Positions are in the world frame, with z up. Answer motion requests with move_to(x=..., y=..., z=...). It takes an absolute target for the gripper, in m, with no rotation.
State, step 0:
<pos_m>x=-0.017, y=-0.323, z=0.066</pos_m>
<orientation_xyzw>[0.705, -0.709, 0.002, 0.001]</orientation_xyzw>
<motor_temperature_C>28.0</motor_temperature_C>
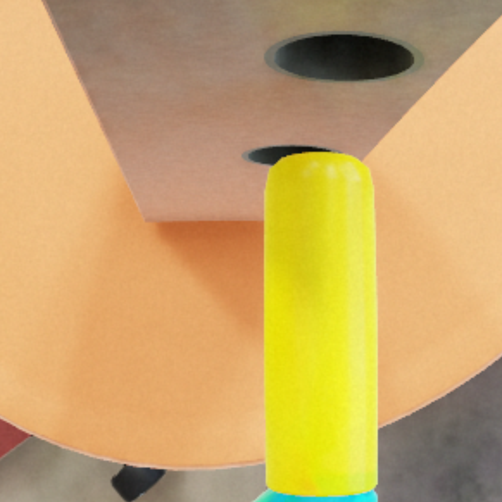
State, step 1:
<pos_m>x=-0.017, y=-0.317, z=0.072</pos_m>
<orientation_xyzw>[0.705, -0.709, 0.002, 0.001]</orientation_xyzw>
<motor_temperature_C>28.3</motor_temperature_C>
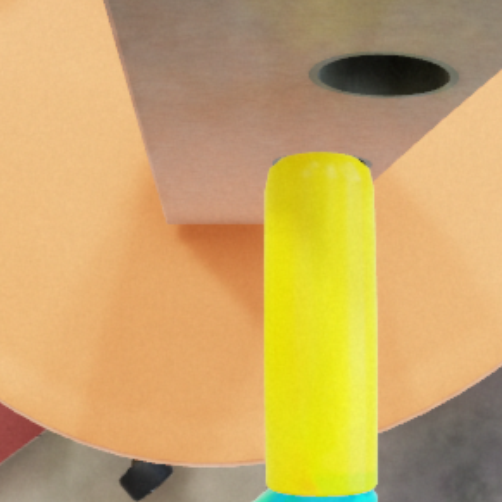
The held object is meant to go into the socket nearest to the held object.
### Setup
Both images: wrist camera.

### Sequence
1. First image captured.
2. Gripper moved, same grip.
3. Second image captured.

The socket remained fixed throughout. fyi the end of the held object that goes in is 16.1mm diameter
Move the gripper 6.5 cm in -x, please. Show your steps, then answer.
Now at x=-0.017, y=-0.317, z=0.072
Move by x=-0.065, y=0.000, z=0.000
x: -0.017 - 0.065 = -0.082
y: -0.317 + 0.000 = -0.317
z: 0.072 + 0.000 = 0.072
Answer: move_to(x=-0.082, y=-0.317, z=0.072)
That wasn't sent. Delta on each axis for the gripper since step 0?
x=0.000, y=0.006, z=0.006
